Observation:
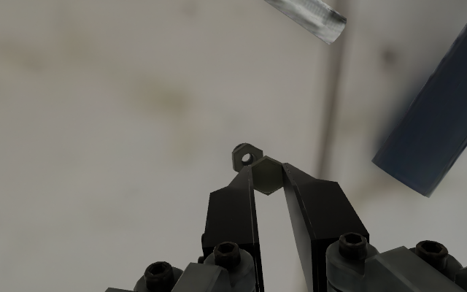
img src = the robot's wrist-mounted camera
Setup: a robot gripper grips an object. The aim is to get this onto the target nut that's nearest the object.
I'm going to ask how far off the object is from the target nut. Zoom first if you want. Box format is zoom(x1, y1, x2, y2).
zoom(190, 110, 290, 210)
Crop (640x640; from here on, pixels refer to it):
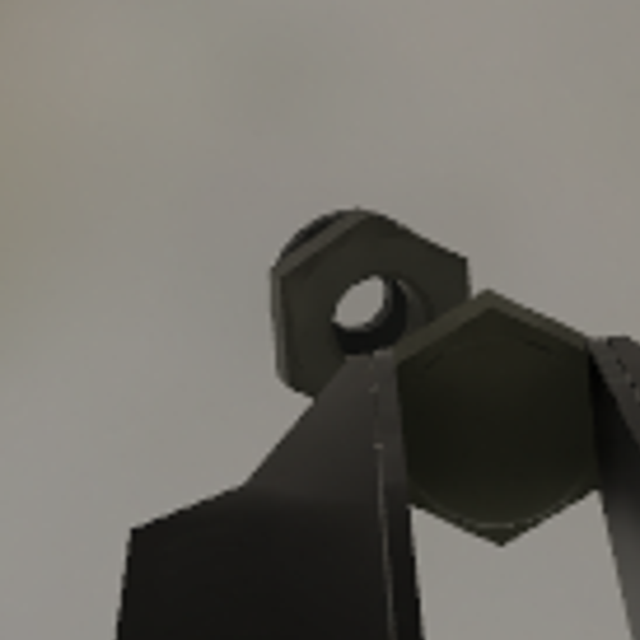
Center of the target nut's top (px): (381, 324)
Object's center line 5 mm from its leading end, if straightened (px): (513, 418)
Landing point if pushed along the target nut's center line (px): (381, 327)
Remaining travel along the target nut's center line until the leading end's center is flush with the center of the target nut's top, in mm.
Can't tell exactly when looking along the axis: probably 26 to 44 mm. A look from the side would settle it.
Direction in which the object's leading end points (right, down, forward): [0.00, -0.30, 0.96]
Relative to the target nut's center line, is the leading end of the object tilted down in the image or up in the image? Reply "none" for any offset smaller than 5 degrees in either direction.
Up
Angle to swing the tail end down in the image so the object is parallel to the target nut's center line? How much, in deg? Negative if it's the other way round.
-11
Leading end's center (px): (490, 403)
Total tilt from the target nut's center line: 15 degrees
